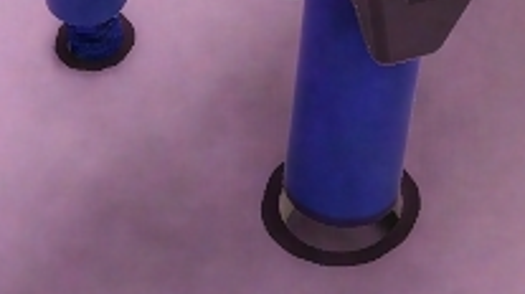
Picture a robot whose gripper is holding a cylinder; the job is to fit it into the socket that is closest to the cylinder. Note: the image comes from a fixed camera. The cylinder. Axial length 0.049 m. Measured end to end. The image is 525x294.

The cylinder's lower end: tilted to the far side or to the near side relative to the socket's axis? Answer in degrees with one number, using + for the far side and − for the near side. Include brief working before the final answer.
Lower end at (340, 187)
20 mm back along its center line: (354, 83)
If it were straight, that would be at (335, 97)
The difference has a component of 14.4 px to the far side
At about 5.77 px/mm, that's 14.4 / 5.77 = 2.5 mm
Its top leans asin(2.5 / 20) = 7° that way, so its lower end points to the near side
Final answer: -7
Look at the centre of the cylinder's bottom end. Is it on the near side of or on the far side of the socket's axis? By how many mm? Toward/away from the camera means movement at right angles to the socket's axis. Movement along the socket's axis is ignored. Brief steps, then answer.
Lower end at (340, 187), socket at (340, 202)
Gap along the axis ≈ 3.6 mm
Pushed straight in, it lands at (341, 203)
Its miss has a component of 0.9 px to the near side
Scale that way ≈ 5.69 px/mm
Offset = 0.9 / 5.69 = 0.2 mm
Final answer: Near side, 0.2 mm
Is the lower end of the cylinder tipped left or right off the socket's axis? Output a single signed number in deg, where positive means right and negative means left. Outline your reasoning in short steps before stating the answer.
Lower end at (340, 187)
20 mm back along its center line: (354, 83)
If it were straight, that would be at (335, 97)
The difference has a component of 20.6 px right
At about 7.62 px/mm, that's 20.6 / 7.62 = 2.7 mm
Its top leans asin(2.7 / 20) = 8° that way, so its lower end points left
Final answer: -8
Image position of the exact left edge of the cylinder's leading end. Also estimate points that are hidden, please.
(282, 185)
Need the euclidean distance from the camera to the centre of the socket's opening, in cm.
29.4 cm
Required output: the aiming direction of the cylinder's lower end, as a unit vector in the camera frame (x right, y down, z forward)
[0.02, 0.75, 0.66]
